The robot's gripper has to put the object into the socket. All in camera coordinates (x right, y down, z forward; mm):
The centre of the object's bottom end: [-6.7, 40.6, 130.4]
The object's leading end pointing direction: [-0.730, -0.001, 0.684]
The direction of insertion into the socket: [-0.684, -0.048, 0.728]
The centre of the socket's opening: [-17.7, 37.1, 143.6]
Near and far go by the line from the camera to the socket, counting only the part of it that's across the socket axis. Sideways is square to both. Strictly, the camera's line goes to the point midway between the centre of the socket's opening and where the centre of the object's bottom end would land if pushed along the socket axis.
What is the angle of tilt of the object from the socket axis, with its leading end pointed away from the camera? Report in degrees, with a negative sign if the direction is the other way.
-2
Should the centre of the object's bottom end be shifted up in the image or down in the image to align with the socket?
Up
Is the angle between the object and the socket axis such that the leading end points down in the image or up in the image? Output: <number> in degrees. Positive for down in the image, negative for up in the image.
4
